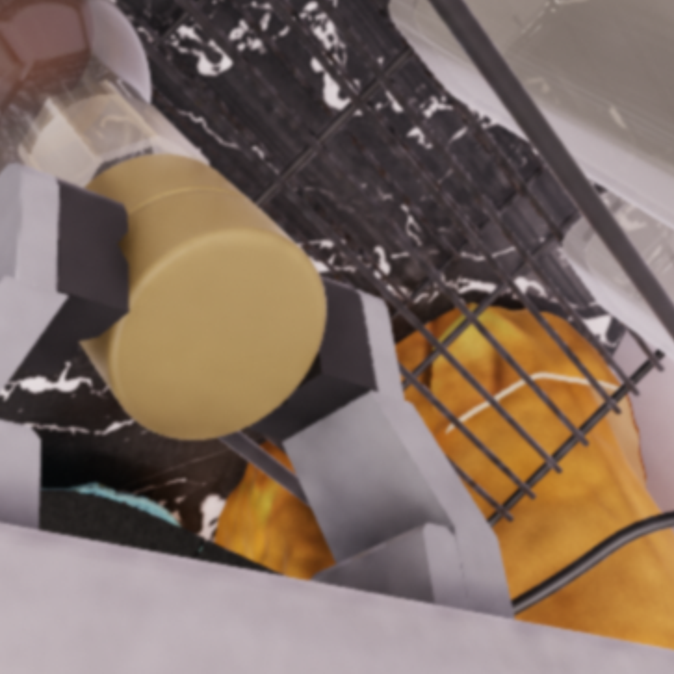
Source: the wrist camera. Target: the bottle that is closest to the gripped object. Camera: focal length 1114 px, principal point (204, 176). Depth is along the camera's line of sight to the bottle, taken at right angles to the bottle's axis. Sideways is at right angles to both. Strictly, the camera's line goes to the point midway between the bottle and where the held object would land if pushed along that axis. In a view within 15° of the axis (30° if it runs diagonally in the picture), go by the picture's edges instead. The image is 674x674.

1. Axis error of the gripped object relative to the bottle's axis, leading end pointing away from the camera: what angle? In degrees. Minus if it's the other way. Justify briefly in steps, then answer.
Leading end at (148, 250)
20 mm back along its center line: (204, 316)
If it were straight, that would be at (204, 324)
The difference has a component of 5.8 px toward the camera
At about 6.16 px/mm, that's 5.8 / 6.16 = 0.9 mm
Its tail end leans asin(0.9 / 20) = 3° that way, so its leading end points away from the camera
Answer: 3
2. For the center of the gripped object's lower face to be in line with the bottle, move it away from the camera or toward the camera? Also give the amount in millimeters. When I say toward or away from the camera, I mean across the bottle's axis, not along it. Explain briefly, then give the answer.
Leading end at (148, 250), bottle at (141, 215)
Gap along the axis ≈ 2.8 mm
Pushed straight on, it lands at (141, 241)
Its miss has a component of 20.8 px away from the camera
Scale that way ≈ 5.84 px/mm
Offset = 20.8 / 5.84 = 3.6 mm
Answer: Toward, 3.6 mm
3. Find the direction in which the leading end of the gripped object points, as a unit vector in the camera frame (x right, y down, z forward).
[-0.39, -0.36, 0.85]
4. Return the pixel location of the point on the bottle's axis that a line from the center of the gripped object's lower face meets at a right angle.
(148, 223)
